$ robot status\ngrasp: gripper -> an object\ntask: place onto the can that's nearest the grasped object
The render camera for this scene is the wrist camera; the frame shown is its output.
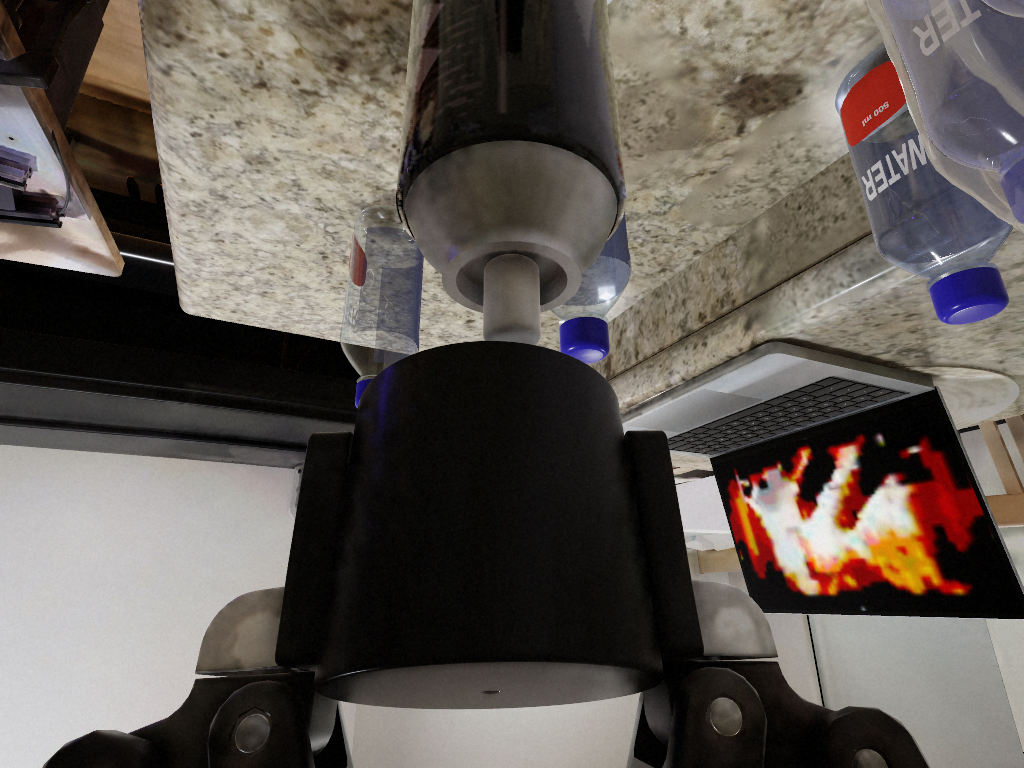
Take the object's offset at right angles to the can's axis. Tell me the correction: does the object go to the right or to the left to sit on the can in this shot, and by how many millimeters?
To the right, 5 millimeters
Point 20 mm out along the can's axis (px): (512, 435)
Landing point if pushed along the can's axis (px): (490, 348)
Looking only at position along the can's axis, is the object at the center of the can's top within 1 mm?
No
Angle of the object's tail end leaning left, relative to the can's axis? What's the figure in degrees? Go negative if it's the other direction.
-1
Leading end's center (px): (490, 422)
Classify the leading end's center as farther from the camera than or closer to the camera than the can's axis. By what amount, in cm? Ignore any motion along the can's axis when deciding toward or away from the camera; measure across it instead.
Farther, 0.3 cm
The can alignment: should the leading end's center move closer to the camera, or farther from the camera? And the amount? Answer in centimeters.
Closer, 0.3 cm
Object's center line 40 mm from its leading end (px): (491, 638)
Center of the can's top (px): (512, 341)
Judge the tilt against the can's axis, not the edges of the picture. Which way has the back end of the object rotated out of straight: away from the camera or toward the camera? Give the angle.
Toward the camera, 15°
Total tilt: 15°
